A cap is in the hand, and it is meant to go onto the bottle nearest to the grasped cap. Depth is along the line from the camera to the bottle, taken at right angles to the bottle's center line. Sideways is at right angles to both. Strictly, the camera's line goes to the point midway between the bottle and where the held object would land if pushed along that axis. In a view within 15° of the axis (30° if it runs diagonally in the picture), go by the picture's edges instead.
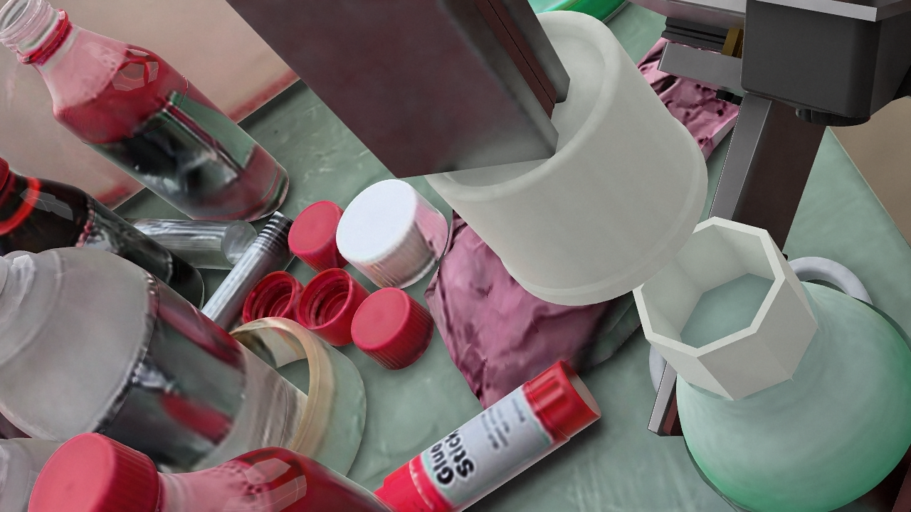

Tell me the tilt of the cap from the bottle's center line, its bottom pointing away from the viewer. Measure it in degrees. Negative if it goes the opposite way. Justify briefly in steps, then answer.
Bottom at [605, 212]
10 mm back along its center line: [572, 172]
If it were straight, that would be at [573, 173]
The difference has a component of 1.4 px away from the viewer
At about 5.25 px/mm, that's 1.4 / 5.25 = 0.3 mm
Its upper end leans asin(0.3 / 10) = 2° that way, so its bottom points toward the viewer
So: -2
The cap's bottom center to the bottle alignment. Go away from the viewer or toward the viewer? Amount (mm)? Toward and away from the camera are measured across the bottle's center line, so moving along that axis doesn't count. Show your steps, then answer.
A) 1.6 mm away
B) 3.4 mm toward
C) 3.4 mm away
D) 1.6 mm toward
Bottom at [605, 212], bottle at [705, 284]
Gap along the axis ≈ 31.8 mm
Pushed straight on, it lands at [692, 316]
Its miss has a component of 17.4 px toward the viewer
Scale that way ≈ 5.08 px/mm
Offset = 17.4 / 5.08 = 3.4 mm
So: C
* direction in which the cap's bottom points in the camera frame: [0.54, 0.51, 0.67]
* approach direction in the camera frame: [0.53, 0.49, 0.69]
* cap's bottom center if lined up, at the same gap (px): [621, 177]
